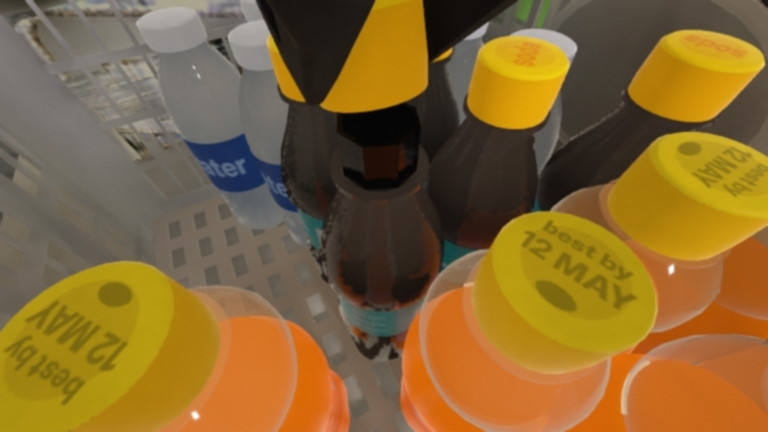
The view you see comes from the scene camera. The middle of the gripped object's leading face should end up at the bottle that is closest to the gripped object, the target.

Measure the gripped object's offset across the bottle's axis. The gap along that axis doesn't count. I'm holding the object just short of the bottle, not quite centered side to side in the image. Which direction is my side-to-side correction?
Rightward.

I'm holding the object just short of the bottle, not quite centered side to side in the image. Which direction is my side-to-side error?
Leftward.

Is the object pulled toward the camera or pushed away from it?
pushed

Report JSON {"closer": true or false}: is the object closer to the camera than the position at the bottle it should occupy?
{"closer": false}

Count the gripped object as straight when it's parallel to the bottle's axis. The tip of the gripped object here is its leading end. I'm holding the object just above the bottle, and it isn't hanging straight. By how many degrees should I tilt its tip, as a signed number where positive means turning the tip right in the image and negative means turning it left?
-8°

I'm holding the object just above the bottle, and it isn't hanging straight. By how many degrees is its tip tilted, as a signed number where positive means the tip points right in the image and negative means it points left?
8°

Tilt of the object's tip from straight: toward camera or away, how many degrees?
Toward, 13°
